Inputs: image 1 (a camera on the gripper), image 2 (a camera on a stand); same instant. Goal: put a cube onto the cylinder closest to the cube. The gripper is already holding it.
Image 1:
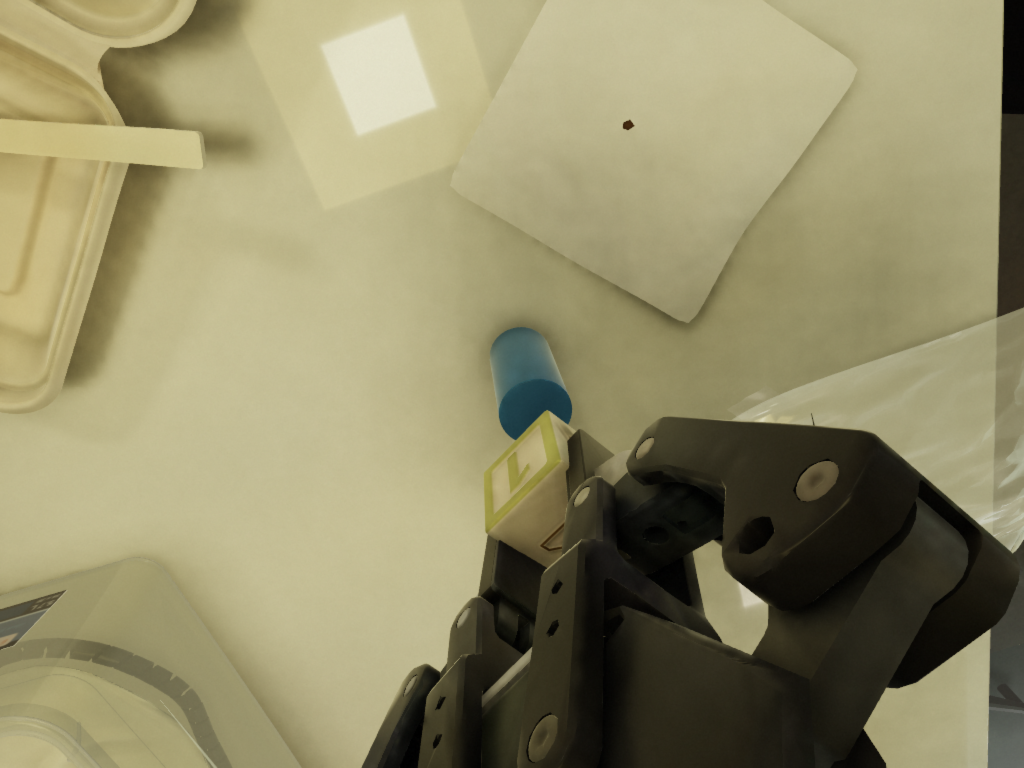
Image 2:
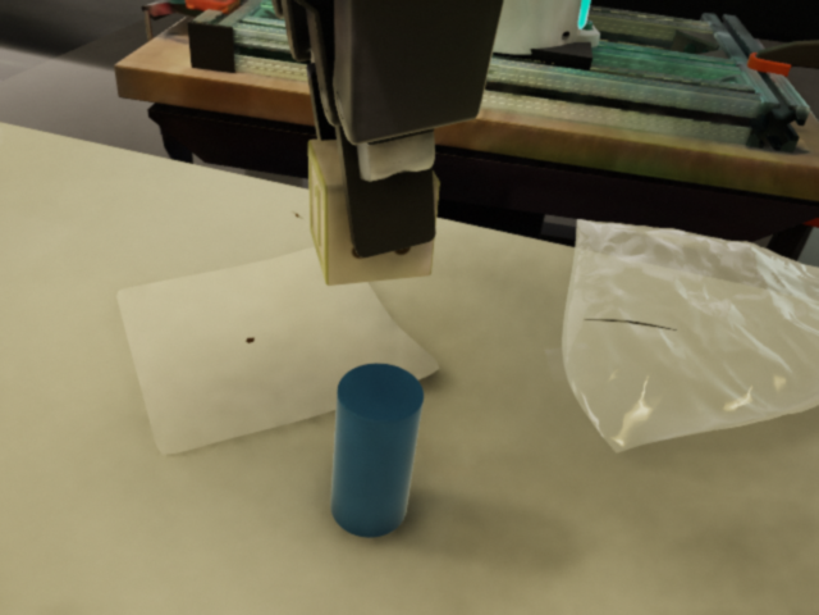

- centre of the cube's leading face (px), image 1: x=550, y=467
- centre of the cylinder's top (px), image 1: x=535, y=413
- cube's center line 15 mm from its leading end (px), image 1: x=557, y=495
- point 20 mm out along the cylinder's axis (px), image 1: x=543, y=438
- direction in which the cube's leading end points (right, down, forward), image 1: [-0.07, -0.41, 0.91]
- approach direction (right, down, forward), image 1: [-0.09, -0.42, 0.90]
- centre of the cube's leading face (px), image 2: x=368, y=253
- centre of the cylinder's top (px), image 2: x=380, y=390
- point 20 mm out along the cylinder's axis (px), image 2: x=385, y=343
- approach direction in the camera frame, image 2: [-0.10, 0.81, 0.58]
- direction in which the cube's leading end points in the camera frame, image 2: [-0.08, 0.80, 0.60]
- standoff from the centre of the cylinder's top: 51 mm
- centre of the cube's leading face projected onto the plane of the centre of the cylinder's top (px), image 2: x=358, y=383
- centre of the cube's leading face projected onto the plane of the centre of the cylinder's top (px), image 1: x=530, y=395

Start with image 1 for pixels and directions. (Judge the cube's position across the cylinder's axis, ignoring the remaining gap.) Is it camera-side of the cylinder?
Yes.

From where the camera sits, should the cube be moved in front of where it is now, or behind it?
behind

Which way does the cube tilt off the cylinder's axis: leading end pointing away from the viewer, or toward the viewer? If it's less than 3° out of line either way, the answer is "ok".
ok

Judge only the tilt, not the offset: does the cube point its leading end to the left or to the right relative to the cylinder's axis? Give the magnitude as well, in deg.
1° right

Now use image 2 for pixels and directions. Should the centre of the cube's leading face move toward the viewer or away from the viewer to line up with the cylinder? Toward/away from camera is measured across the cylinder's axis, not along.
toward

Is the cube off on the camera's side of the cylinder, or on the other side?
the other side

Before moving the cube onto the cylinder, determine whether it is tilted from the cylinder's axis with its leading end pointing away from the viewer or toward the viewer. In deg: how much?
1° away
